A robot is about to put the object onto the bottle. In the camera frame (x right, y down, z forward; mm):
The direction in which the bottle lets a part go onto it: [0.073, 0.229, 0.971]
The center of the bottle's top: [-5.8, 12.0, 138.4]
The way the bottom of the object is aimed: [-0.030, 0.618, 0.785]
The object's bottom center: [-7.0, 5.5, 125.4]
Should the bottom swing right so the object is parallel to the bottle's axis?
Yes

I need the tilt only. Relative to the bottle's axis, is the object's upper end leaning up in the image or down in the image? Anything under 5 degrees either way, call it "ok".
Up

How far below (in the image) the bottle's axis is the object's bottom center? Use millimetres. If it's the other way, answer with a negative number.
-3
